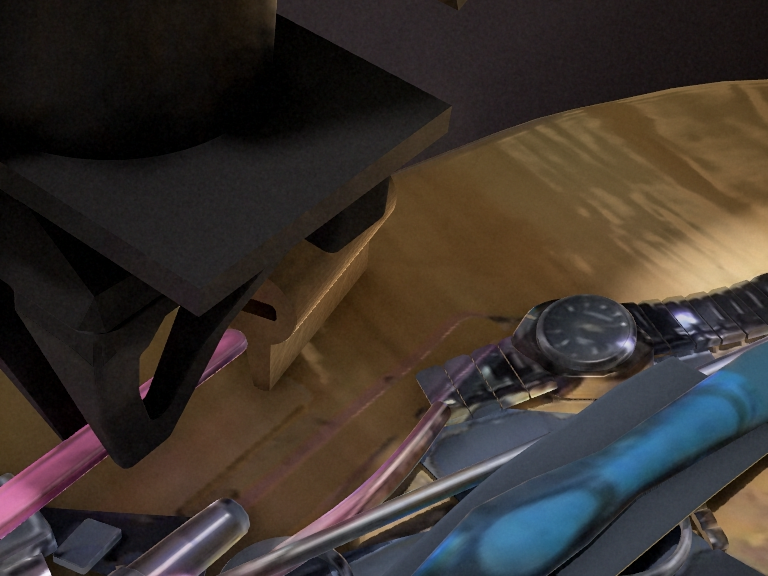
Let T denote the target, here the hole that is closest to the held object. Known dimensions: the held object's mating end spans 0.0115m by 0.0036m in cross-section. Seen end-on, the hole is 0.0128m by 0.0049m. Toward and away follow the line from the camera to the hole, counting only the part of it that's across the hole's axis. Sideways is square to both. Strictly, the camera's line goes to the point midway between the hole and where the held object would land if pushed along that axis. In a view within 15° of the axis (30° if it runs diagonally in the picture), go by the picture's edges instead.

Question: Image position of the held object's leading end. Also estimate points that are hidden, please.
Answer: (239, 333)
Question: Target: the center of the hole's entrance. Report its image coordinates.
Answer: (253, 306)
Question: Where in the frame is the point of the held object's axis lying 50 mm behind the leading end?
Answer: (84, 445)
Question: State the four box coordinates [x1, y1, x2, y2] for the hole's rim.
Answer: [230, 294, 276, 321]
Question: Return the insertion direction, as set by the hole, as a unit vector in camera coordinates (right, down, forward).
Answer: [0.44, -0.57, 0.70]
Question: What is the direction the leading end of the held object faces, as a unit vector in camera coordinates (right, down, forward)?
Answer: [0.60, -0.46, 0.65]
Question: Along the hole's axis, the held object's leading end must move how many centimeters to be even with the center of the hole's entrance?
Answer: 0.98 cm
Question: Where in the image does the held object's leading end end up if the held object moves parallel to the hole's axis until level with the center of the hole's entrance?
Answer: (259, 309)
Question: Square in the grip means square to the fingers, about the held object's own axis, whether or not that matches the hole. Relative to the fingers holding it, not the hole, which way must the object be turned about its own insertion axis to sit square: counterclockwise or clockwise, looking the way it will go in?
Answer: Clockwise
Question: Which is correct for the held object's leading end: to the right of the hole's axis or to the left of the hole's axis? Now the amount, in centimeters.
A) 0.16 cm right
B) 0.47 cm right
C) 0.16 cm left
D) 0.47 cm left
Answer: A
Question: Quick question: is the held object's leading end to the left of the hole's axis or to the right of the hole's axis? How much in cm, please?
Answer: right, 0.16 cm
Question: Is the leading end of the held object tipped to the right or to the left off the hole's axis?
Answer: right
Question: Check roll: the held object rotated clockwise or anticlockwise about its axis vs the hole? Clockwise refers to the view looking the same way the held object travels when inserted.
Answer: anticlockwise
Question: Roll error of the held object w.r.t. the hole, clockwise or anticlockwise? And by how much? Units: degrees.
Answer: anticlockwise, 13°
